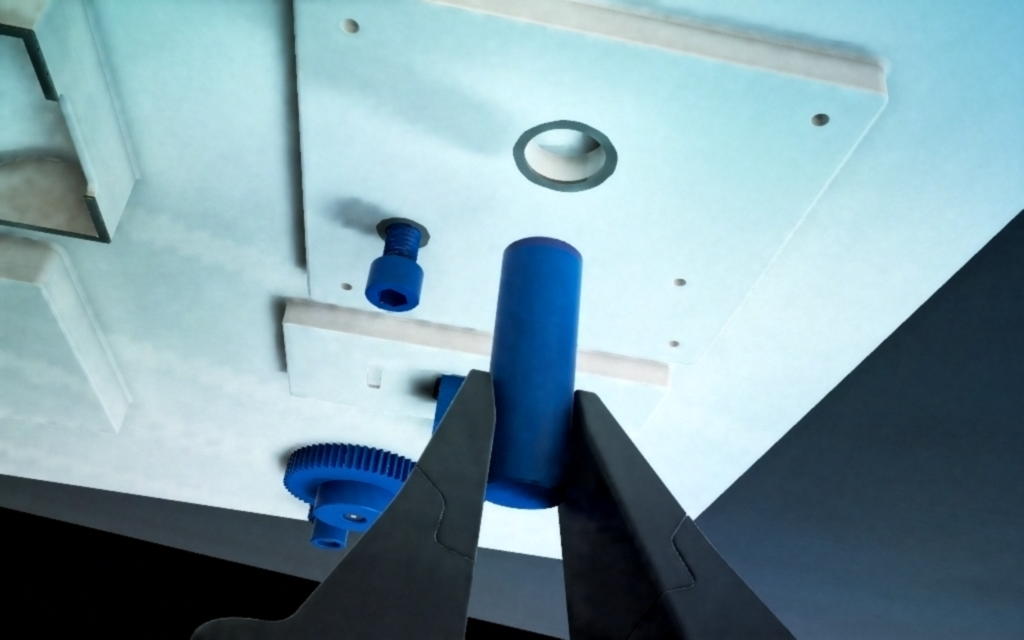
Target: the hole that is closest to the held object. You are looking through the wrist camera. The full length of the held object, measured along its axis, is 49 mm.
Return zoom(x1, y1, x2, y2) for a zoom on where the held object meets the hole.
zoom(270, 30, 810, 570)
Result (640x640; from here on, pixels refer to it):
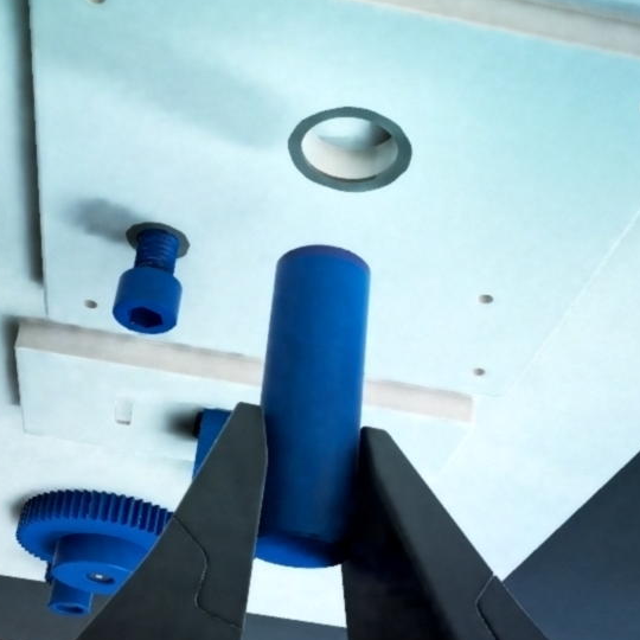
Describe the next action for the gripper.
Tilt the held object's back end 3° to the near side, pivoting on its leading end. Shift the held object 2.4 mm right and 3.3 mm to the near side. Then push it straight in.
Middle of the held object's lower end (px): (323, 269)
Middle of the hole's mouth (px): (349, 151)
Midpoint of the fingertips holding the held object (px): (315, 430)
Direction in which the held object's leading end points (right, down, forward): [0.10, -0.87, 0.48]
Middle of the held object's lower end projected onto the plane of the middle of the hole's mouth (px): (334, 162)
